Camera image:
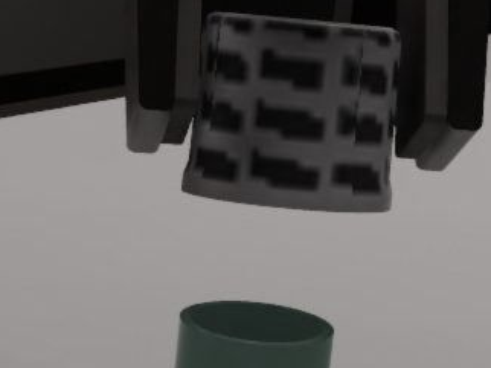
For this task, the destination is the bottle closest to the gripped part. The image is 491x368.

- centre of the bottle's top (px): (257, 321)
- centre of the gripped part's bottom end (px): (286, 199)
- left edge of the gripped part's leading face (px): (181, 189)
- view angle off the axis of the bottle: 74.7 deg
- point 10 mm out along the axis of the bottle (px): (264, 246)
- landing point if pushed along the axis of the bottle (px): (274, 310)
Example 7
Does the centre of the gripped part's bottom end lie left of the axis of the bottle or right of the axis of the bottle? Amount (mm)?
2.1 mm right
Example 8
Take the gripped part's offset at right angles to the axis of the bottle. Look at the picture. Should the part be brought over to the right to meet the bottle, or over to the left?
left
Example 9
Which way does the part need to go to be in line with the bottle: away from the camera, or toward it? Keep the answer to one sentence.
It needs to go toward the camera.
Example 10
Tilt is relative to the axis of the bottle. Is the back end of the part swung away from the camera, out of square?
Yes
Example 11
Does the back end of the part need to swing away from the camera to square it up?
No
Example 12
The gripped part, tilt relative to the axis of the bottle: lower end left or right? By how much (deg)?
0.5 deg right
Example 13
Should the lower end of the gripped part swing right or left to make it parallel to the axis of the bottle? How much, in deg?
0.5 deg left
